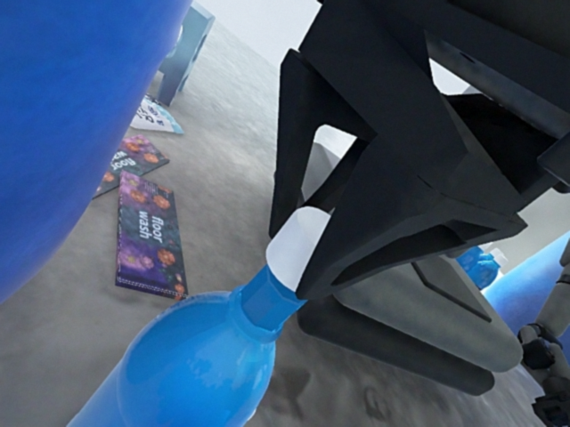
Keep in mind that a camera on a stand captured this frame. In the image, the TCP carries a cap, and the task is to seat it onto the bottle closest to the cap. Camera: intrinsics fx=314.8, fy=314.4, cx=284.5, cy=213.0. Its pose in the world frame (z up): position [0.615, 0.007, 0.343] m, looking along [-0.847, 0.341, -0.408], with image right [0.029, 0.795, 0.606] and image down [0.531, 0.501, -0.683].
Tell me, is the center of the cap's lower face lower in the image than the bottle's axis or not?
No

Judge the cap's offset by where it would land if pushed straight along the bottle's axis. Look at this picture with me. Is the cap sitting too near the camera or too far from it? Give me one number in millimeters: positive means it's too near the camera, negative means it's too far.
-3.1 mm

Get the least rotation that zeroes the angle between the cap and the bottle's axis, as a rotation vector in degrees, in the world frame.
[-6, -5, 0]

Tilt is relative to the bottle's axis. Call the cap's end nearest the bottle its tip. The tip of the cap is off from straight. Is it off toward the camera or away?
away

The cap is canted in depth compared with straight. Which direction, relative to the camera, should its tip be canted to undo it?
Toward the camera

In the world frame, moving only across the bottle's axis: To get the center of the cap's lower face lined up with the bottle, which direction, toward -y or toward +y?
+y

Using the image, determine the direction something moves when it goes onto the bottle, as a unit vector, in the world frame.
[0.00, 0.00, -1.00]
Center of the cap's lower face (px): (295, 265)
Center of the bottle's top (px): (288, 281)
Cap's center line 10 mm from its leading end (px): (307, 251)
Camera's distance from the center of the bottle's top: 14.7 cm
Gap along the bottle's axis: 6.9 mm
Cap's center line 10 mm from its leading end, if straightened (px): (309, 251)
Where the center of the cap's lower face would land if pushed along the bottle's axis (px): (286, 274)
